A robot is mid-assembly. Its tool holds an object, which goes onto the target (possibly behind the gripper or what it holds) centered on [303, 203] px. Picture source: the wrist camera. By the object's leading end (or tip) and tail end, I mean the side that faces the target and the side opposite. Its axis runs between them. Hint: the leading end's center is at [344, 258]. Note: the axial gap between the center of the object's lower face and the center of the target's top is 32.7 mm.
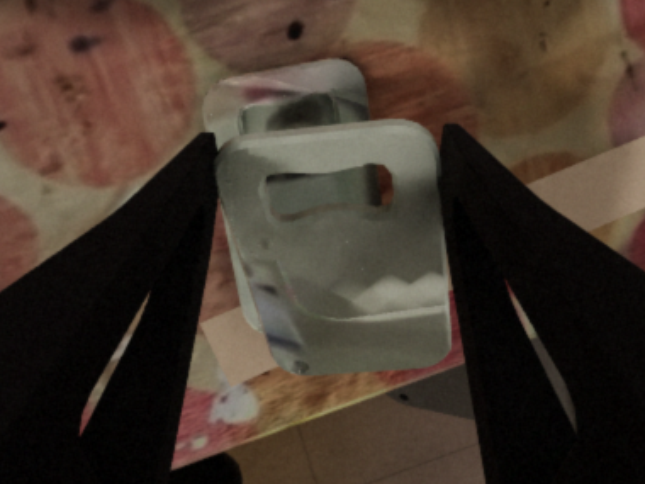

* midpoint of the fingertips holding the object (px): [328, 148]
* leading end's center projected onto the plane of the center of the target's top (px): [325, 195]

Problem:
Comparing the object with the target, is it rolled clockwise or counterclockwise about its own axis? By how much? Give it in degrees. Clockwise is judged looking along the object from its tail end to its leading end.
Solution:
counterclockwise, 1°

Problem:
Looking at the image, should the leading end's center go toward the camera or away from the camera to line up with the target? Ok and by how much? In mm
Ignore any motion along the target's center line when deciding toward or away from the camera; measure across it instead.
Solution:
away, 0.4 mm

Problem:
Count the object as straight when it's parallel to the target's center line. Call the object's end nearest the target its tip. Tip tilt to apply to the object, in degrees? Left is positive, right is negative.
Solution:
+13°

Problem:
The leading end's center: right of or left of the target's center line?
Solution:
right

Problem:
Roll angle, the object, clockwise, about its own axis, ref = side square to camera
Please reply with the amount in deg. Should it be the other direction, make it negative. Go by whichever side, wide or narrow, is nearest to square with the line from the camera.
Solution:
-7

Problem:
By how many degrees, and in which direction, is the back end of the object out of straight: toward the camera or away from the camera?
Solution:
16°, away from the camera

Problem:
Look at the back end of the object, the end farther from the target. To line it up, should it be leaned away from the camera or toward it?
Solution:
Toward it
